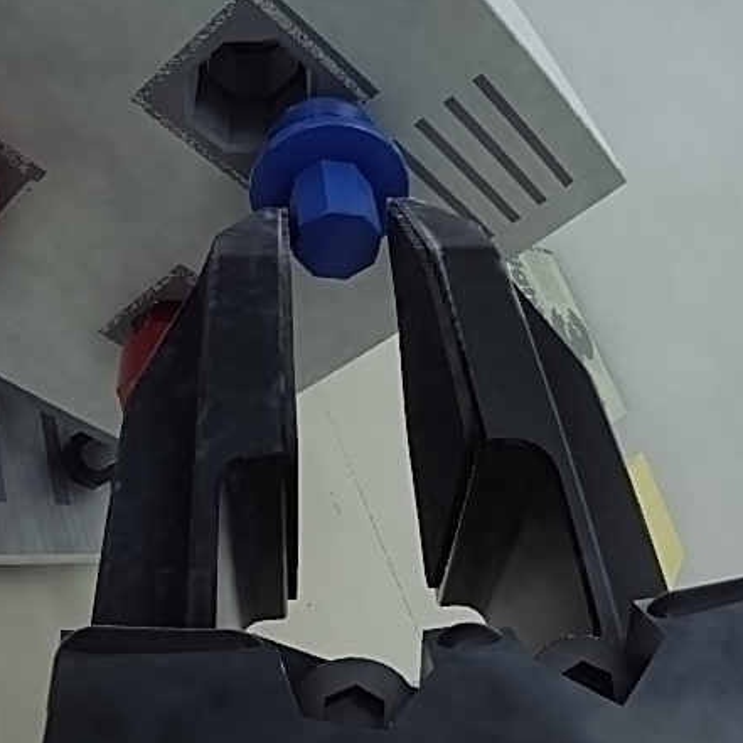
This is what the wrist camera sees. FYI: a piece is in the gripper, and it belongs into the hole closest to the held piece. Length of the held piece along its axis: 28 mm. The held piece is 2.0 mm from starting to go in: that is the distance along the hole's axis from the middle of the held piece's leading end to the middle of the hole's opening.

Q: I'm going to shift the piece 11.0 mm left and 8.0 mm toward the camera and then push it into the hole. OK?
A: No. Swing the piece's tail end 6 degrees away from the camera, pivoting on its leading end. Then make that move, and guide it straight in.

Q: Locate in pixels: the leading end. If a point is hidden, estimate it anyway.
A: [322, 142]

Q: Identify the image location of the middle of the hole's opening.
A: [250, 96]

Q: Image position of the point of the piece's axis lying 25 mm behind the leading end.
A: [335, 233]

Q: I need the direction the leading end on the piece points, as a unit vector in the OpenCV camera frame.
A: [-0.05, -0.58, 0.81]

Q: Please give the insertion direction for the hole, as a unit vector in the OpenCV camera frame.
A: [-0.04, -0.66, 0.75]

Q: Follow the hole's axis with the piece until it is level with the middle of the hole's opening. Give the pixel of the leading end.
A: [321, 135]
